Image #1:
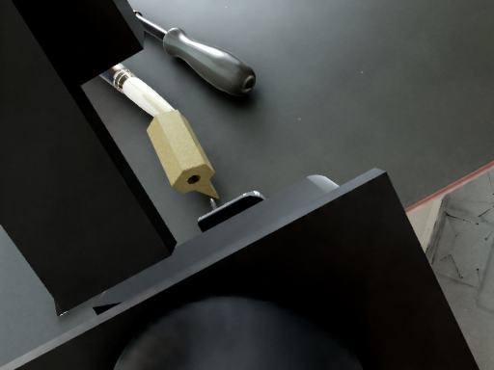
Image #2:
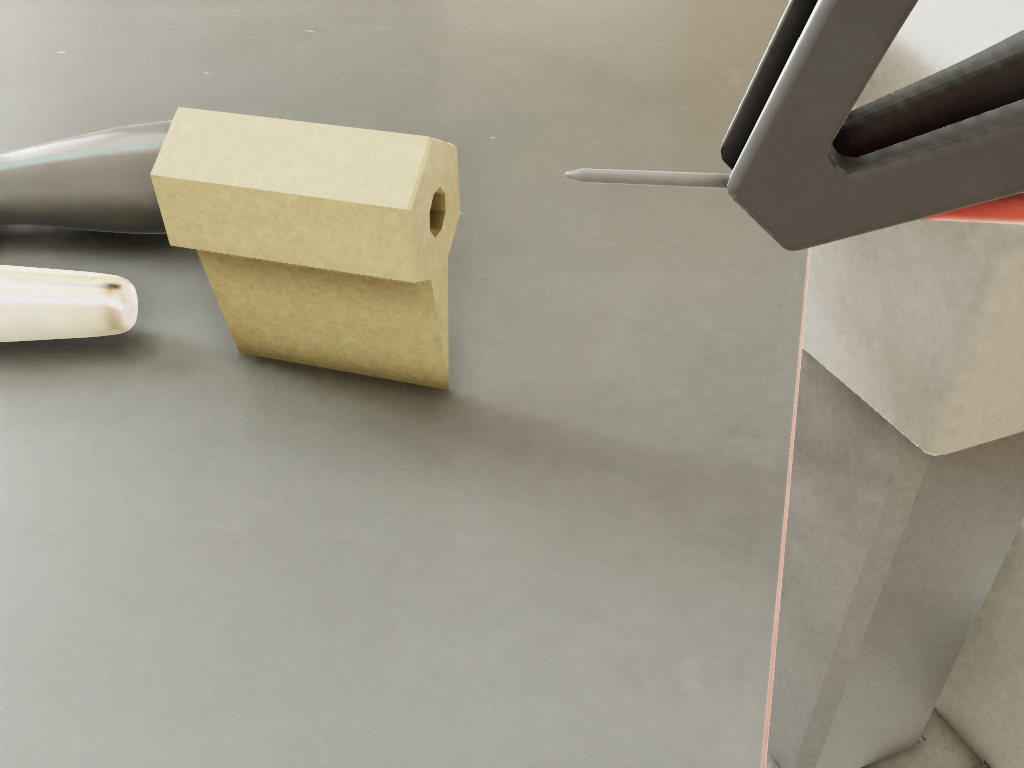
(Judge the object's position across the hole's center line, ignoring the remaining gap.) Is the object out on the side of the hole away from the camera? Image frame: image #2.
Yes

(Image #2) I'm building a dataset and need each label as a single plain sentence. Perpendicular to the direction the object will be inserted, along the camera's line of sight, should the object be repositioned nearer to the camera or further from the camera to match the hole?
It should be repositioned nearer to the camera.

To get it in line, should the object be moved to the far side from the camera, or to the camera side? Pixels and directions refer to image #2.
To the camera side, 1.5 mm.

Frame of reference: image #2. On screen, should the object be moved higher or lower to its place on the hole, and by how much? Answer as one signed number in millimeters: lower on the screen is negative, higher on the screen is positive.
-8.5 mm

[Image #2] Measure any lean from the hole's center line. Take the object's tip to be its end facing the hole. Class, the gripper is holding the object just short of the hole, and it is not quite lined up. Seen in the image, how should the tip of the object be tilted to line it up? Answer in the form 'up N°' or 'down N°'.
up 4.6°

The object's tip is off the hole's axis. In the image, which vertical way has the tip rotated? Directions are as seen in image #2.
Down

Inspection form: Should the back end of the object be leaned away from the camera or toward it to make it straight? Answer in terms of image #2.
The back end should be leaned 3.6° away from the camera.
